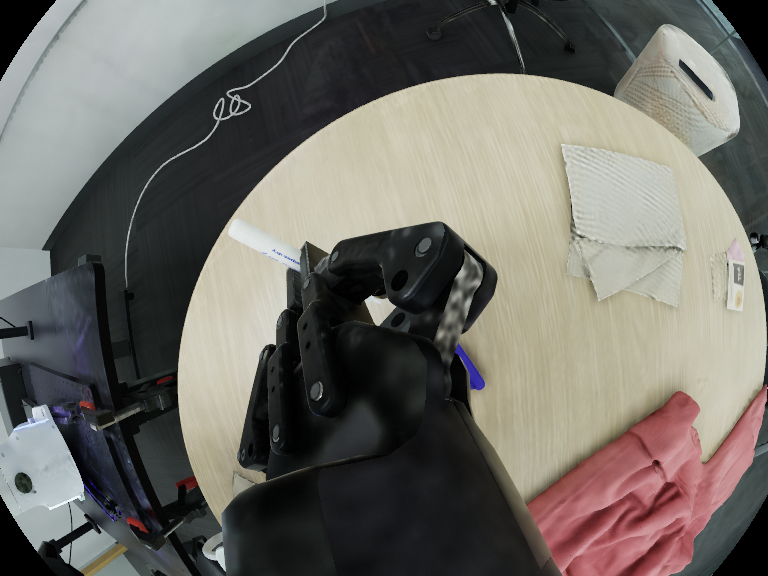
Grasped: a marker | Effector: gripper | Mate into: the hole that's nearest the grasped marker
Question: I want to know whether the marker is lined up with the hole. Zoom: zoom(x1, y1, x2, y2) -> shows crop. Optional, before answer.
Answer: zoom(340, 240, 440, 340)
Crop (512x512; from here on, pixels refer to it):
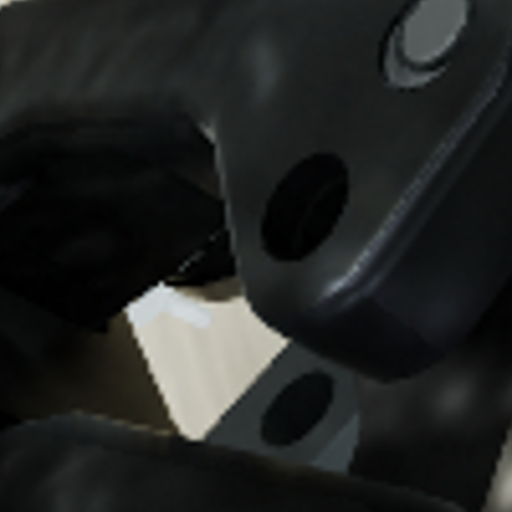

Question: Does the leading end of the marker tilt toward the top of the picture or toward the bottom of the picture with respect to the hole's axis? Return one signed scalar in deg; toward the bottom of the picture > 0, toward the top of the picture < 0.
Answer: -14

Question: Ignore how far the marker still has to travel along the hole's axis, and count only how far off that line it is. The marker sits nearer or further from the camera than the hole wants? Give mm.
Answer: Nearer, 4 mm.

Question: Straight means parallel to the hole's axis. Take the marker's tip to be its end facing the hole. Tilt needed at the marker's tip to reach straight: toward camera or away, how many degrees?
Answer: Toward, 10°
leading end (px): (210, 321)
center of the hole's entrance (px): (297, 408)
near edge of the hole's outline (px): (315, 426)
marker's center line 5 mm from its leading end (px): (181, 306)
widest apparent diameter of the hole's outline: 96 px
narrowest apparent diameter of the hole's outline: 49 px
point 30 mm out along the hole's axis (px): (146, 266)
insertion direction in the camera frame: [0.64, 0.64, 0.42]
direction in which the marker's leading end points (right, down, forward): [0.72, 0.39, 0.58]
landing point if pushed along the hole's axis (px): (310, 416)
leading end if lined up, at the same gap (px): (198, 315)
